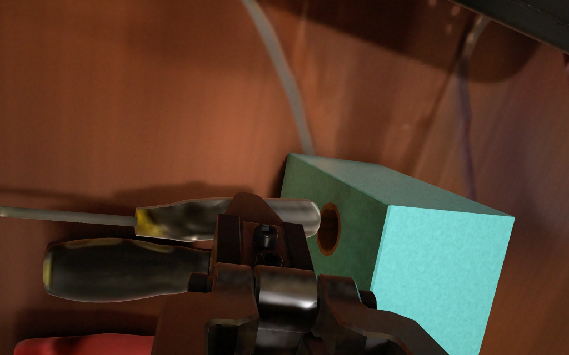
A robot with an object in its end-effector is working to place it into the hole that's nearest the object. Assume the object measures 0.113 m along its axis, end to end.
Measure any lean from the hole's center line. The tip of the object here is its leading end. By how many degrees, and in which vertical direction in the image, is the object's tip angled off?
3.5° up
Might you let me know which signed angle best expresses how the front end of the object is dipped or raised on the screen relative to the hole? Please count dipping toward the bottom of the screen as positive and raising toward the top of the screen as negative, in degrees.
-3.5°
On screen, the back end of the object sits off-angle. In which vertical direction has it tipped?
Down
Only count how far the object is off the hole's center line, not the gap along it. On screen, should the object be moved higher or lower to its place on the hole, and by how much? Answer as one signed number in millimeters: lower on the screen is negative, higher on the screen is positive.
-3.1 mm
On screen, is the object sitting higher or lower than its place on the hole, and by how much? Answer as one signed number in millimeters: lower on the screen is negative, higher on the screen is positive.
+3.1 mm
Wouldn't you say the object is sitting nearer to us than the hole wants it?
Yes
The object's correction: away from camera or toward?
Away from the camera.
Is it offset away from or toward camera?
Toward
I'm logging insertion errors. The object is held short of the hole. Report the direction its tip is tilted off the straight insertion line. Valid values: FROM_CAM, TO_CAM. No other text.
FROM_CAM
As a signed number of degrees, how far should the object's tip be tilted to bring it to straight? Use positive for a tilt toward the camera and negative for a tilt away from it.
+1.5°
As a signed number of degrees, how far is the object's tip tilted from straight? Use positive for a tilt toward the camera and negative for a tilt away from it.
-1.5°
